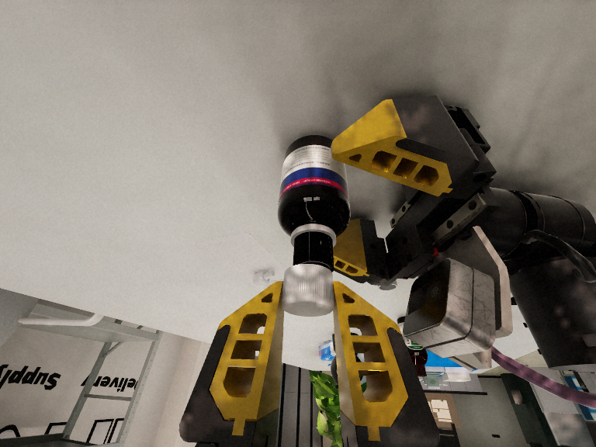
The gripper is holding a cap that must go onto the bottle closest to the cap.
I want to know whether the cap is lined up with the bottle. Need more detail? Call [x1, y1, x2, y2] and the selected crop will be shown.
[250, 250, 350, 350]
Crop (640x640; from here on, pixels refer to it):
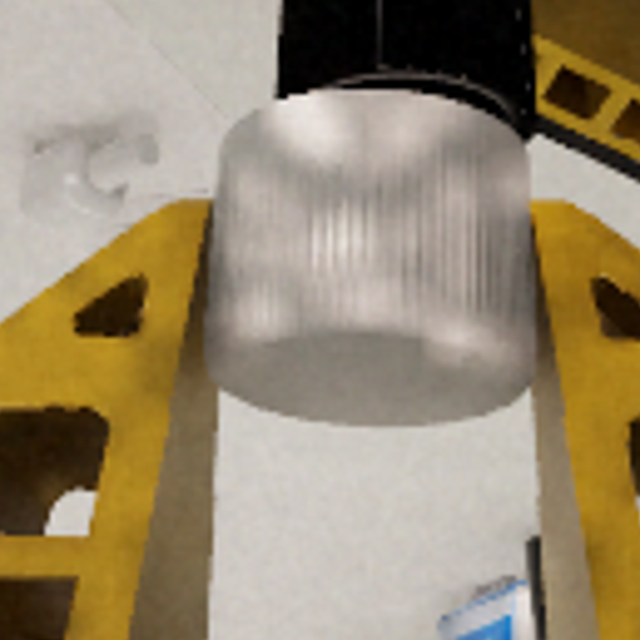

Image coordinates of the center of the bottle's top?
x=404, y=124

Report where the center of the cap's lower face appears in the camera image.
x=373, y=159

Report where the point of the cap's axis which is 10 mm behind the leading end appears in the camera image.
x=371, y=269

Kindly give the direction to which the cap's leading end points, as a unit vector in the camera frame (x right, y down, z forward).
[0.04, -0.80, 0.60]

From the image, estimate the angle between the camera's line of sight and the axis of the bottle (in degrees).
65

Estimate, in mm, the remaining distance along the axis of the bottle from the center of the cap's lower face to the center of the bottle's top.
2.3 mm

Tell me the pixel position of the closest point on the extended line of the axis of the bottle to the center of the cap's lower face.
x=404, y=149

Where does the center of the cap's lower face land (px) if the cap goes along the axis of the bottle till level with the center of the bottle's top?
x=373, y=134

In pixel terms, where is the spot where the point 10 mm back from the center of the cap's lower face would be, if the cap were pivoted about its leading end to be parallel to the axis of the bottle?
x=371, y=270

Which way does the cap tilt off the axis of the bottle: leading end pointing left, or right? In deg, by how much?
0°

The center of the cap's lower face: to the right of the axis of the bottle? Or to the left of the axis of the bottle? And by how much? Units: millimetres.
2.7 mm left

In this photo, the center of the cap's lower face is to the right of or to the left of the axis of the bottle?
Left

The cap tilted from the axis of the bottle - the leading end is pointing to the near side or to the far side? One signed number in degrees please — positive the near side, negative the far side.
-1

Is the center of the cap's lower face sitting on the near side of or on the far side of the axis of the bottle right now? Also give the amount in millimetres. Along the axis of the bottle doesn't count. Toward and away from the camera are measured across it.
2.3 mm to the far side
